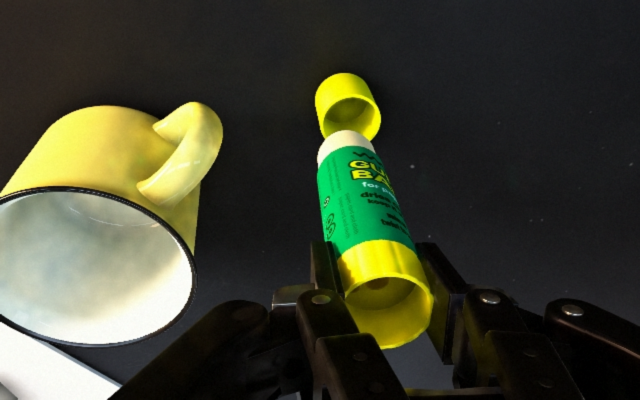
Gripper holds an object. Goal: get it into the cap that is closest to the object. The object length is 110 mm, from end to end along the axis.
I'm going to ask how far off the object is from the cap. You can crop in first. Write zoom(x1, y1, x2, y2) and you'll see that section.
zoom(200, 40, 490, 330)
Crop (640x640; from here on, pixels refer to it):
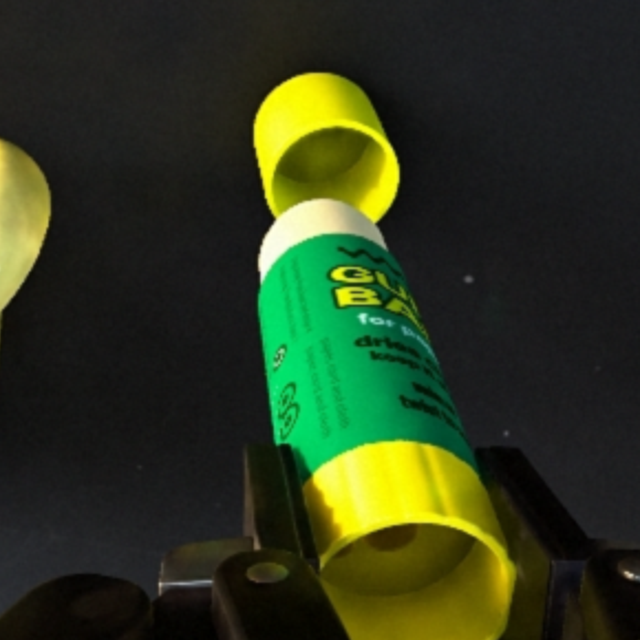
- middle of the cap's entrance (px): (332, 183)
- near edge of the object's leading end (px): (304, 200)
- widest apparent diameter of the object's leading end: 115 px
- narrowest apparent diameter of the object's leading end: 103 px
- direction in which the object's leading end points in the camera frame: [-0.06, -0.50, 0.86]
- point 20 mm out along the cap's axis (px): (347, 227)
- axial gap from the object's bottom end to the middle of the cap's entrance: 18.7 mm
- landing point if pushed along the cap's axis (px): (308, 209)
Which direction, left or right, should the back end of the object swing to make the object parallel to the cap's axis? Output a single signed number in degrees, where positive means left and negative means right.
-0.6
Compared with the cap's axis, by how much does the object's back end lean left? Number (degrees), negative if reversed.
0.6
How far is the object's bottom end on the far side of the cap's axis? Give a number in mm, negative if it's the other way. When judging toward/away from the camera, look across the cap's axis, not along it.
4.6
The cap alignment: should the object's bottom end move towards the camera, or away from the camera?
towards
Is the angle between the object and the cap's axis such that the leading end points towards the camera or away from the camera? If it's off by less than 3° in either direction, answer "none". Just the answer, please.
away
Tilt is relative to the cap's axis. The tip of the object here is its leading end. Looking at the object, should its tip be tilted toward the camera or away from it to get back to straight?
toward
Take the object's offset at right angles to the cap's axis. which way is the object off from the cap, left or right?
left
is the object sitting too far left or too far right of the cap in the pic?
too far left
